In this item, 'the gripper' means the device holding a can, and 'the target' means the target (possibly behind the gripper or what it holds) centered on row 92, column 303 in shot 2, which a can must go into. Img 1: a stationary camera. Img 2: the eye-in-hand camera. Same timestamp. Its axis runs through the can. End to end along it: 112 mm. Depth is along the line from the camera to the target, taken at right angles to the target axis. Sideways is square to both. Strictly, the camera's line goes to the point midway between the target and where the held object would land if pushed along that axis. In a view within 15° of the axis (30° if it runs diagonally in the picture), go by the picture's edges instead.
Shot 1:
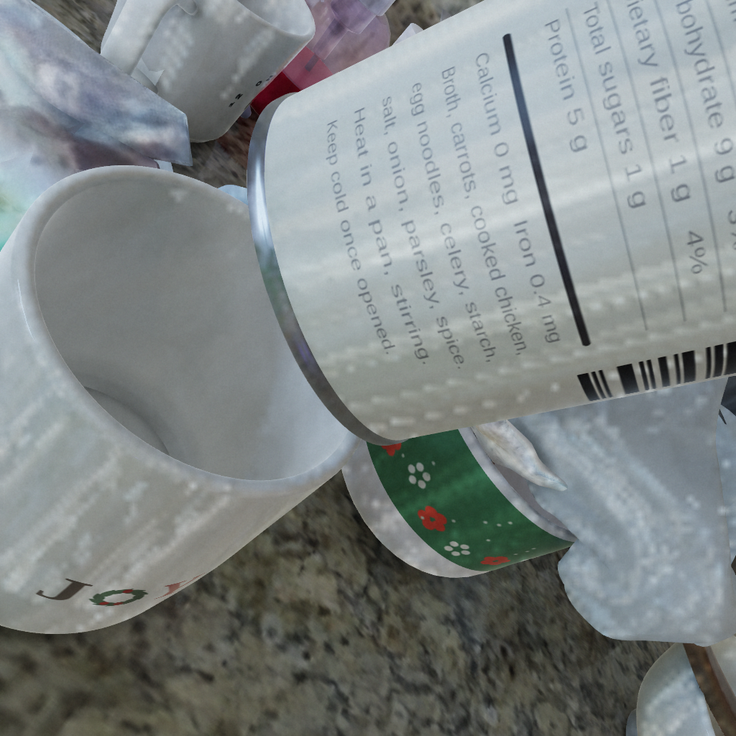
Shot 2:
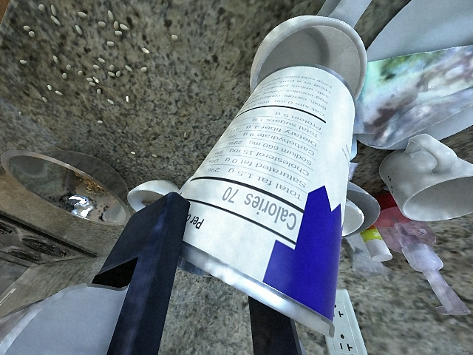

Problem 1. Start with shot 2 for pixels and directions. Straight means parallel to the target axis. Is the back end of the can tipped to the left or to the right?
left

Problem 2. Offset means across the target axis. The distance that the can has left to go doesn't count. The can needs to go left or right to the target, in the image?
Right

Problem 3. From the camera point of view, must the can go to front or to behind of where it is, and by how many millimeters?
To front, 4.4 mm
